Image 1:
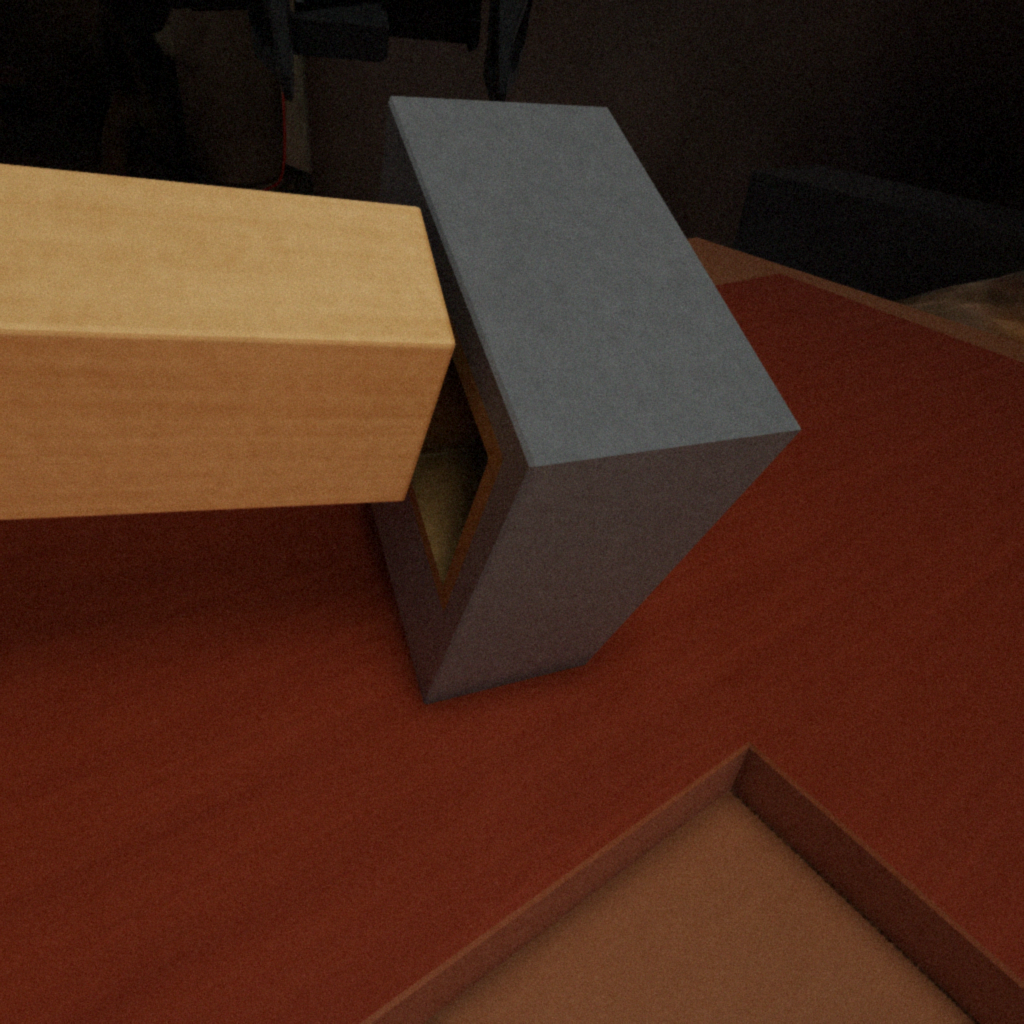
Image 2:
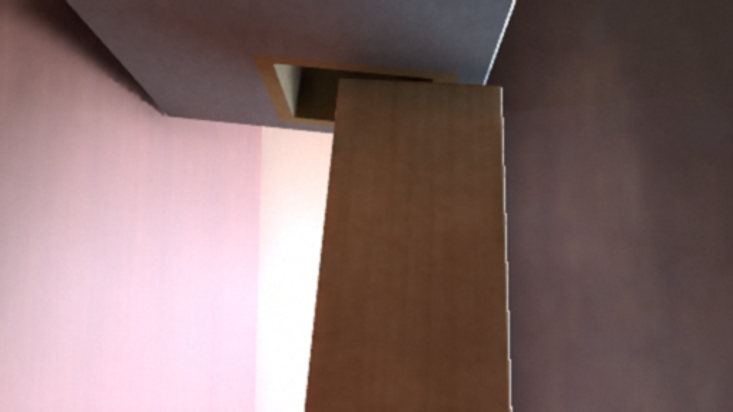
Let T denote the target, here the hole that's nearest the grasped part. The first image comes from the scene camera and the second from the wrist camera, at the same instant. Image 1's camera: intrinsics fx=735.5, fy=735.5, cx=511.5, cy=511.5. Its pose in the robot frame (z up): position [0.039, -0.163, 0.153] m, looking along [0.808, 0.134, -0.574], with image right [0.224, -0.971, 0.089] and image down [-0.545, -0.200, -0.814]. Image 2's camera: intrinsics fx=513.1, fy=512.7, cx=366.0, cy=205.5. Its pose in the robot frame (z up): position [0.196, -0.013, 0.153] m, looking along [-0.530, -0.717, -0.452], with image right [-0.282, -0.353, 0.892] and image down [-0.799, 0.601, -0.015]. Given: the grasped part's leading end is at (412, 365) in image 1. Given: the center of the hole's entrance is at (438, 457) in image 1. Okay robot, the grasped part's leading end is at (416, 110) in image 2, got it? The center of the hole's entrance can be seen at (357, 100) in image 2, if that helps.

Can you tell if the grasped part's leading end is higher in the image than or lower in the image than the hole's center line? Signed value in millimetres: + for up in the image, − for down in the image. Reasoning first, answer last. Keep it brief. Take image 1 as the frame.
Leading end at (412, 365), hole at (438, 457)
Gap along the axis ≈ 5.0 mm
Pushed straight in, it lands at (442, 363)
Its miss has a component of 92.9 px up in the image
Scale that way ≈ 6.07 px/mm
Offset = 92.9 / 6.07 = 15.3 mm
Final answer: +15.3

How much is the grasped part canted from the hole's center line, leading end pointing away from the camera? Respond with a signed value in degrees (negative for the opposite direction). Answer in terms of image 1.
0

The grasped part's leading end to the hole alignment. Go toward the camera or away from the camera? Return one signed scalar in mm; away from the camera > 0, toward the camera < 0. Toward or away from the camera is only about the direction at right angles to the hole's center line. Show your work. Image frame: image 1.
Image 1: leading end at (412, 365), hole at (438, 457)
Image 2: leading end at (416, 110), hole at (357, 100)
Let g be the gap along the axis, d the offset away from image 1's camera, and s the offset downward in image 1
s ≈ -15.3 mm
In image 1 it looks 2.1 mm out along the axis: 0.96 g + 0.27 d + 0.02 s = 2.1
In image 2 it looks 15.4 mm across the axis (right is positive): -0.87 d - 0.5 s = 15.4
Solving: g = 5.0 mm, d = -8.9 mm
Final answer: +8.9

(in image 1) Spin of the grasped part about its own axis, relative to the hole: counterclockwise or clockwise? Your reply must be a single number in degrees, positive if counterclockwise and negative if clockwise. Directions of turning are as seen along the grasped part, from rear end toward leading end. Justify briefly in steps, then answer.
Across its leading end, its midline runs from (398, 303) to (427, 434)
Matched to the hole, that would run from (398, 304) to (428, 434)
So it's rolled about 0°
Final answer: 0

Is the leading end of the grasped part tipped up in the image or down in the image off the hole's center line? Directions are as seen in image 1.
Down

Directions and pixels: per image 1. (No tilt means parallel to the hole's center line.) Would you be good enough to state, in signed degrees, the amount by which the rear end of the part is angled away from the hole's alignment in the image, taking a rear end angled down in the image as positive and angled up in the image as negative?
-6°

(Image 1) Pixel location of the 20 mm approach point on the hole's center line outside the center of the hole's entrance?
(321, 472)

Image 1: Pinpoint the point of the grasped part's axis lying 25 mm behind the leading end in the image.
(243, 362)

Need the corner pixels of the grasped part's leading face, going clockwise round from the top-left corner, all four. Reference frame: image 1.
(421, 204), (457, 344), (405, 502), (381, 380)

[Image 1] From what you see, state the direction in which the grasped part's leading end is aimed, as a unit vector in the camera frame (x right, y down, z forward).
[0.93, -0.05, 0.37]

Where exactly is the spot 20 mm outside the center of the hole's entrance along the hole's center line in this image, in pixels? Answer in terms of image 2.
(347, 167)

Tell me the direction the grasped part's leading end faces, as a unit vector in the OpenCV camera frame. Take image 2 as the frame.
[0.07, -0.93, 0.36]

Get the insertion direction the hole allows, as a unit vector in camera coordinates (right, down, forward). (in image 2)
[0.13, -0.95, 0.28]

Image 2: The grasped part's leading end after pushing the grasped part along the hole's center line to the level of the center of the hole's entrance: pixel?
(417, 93)

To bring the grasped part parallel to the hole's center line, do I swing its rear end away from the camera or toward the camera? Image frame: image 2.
Away

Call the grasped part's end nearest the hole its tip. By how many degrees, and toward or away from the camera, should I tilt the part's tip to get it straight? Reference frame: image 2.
5 degrees, toward the camera.

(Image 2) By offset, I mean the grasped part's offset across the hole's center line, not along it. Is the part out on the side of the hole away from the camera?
No
